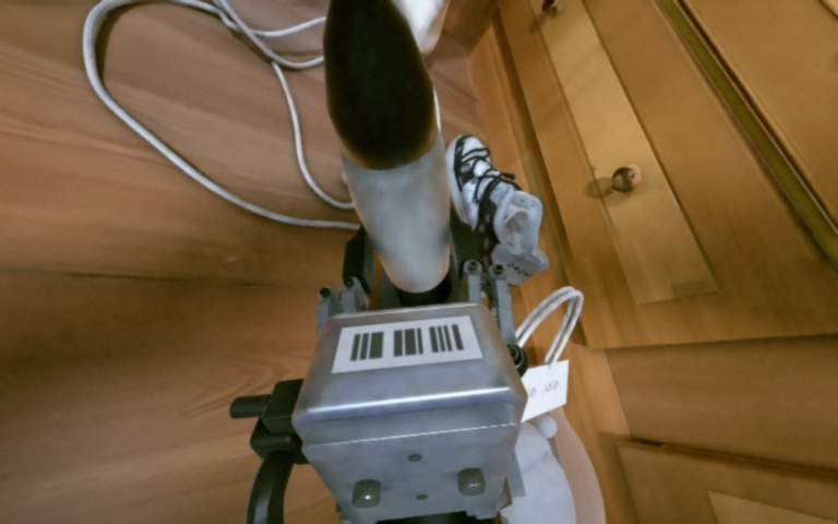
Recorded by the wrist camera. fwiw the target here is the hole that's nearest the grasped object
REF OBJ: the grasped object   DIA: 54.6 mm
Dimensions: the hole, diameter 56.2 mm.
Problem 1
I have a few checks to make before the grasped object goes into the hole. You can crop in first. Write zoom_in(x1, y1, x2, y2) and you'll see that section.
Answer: zoom_in(190, 0, 610, 420)
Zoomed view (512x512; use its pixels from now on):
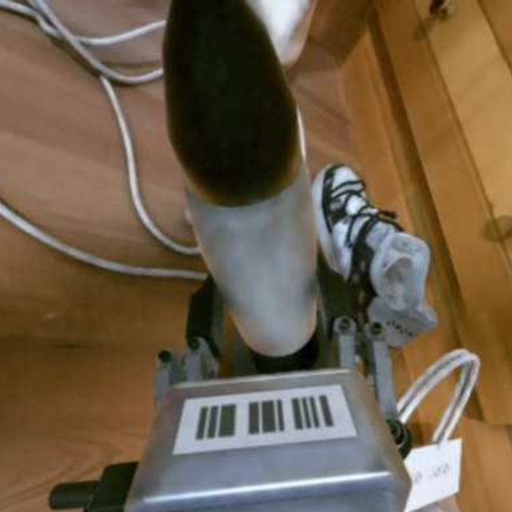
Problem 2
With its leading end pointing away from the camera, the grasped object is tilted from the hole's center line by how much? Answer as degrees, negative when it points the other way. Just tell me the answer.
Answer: 1
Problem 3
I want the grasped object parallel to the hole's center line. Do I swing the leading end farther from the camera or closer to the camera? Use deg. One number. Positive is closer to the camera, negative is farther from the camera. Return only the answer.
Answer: 1
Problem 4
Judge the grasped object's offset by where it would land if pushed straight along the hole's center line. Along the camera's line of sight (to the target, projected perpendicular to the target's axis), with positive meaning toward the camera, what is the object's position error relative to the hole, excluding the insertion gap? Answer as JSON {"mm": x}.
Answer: {"mm": -5.7}
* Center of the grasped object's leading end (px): (277,322)
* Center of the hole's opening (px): (283,346)
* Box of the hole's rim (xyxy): [248, 314, 319, 380]
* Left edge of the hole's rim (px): (248,353)
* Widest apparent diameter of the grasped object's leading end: 74 px
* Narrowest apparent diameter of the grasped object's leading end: 65 px
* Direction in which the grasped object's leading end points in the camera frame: [0.10, 0.46, 0.88]
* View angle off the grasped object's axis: 28 deg
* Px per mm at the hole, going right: 1.3
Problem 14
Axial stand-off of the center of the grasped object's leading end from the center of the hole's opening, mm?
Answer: Unclear at this size: roughly 13 to 39 mm. A closer look would settle it.
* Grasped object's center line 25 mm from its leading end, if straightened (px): (273,304)
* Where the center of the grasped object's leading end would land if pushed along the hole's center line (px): (281,339)
